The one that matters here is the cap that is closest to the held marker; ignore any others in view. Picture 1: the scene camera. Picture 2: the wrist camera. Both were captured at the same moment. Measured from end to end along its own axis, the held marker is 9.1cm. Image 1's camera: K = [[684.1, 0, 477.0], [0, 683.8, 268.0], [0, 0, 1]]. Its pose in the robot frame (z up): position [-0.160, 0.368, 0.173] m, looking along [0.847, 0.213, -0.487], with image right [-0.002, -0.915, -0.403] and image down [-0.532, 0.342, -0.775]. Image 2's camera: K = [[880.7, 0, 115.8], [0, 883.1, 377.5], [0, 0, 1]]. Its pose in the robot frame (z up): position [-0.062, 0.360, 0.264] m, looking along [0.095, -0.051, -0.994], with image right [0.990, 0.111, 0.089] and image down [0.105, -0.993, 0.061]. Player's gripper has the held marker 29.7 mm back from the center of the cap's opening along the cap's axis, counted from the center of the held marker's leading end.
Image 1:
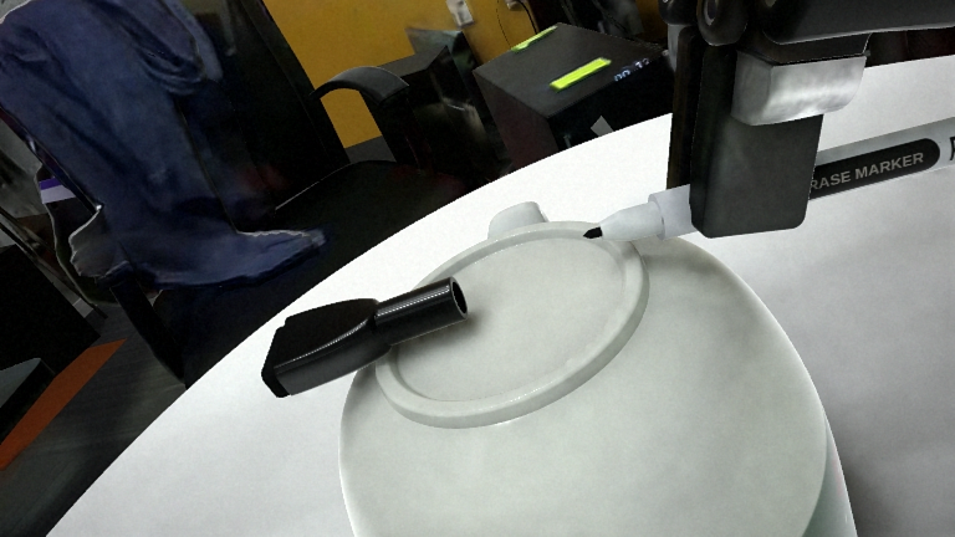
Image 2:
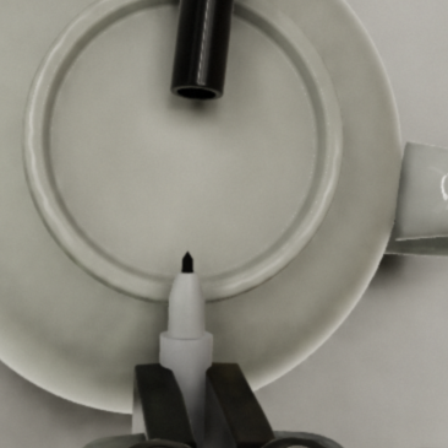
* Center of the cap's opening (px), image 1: (459, 297)
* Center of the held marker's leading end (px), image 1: (582, 236)
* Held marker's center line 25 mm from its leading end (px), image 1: (697, 206)
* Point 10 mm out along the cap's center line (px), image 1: (501, 282)
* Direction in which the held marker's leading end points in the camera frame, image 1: [-0.97, 0.25, 0.00]
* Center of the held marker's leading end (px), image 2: (187, 250)
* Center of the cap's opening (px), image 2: (196, 93)
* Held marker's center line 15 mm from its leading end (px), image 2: (186, 329)
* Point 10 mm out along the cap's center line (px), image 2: (190, 146)
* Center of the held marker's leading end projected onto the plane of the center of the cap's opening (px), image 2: (206, 89)
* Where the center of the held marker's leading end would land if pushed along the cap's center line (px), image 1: (453, 283)
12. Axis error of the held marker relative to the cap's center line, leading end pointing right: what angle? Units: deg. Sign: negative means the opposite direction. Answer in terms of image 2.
-5.6
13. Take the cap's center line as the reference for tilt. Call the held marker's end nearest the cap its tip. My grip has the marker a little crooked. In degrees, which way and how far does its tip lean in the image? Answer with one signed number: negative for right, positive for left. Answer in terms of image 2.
5.6°
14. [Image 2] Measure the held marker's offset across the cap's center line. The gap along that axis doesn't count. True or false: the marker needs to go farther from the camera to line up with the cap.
True
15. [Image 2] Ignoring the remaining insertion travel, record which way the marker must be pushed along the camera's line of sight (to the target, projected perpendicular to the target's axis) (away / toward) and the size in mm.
Away, 3 mm
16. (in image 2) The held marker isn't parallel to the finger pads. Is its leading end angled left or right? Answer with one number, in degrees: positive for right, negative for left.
-0.1
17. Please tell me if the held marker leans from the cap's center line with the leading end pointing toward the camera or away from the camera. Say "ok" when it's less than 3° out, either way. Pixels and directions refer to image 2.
Toward
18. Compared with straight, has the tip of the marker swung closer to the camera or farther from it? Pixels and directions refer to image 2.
closer
